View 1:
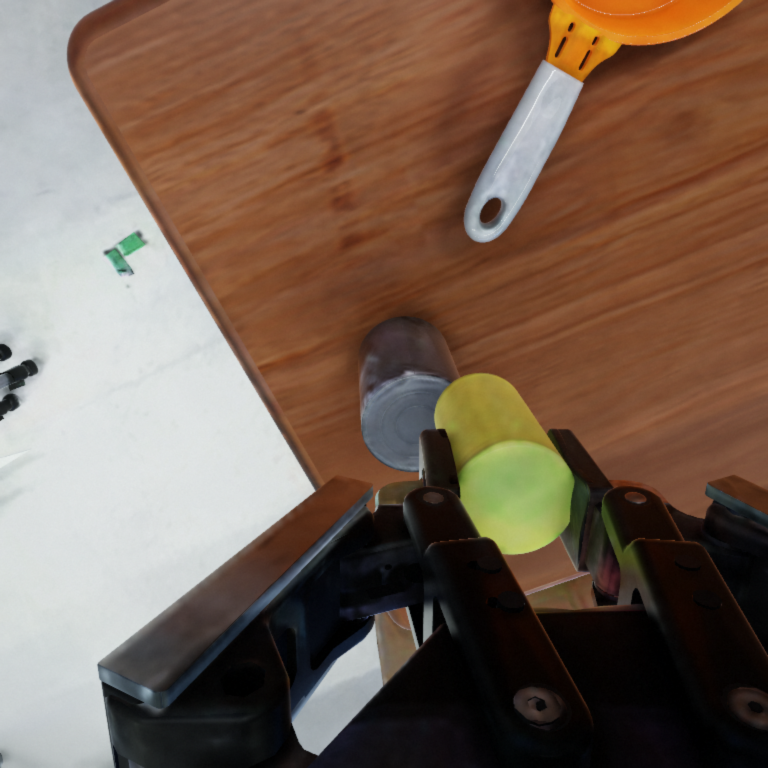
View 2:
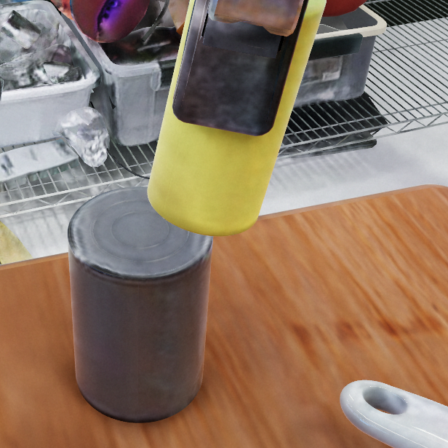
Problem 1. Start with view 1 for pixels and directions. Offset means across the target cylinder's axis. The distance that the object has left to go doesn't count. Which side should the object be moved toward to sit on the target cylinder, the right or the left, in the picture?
left

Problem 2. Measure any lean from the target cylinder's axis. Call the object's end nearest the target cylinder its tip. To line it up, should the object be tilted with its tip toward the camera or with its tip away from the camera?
Tilt it 10° with its tip toward the camera.

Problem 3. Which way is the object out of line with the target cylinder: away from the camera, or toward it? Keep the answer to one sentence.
It is out of line toward the camera.

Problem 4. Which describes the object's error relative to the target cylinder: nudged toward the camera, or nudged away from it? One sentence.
It's nudged toward the camera.

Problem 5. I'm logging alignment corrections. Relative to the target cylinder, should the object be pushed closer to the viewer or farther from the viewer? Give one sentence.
It should be pushed farther from the viewer.
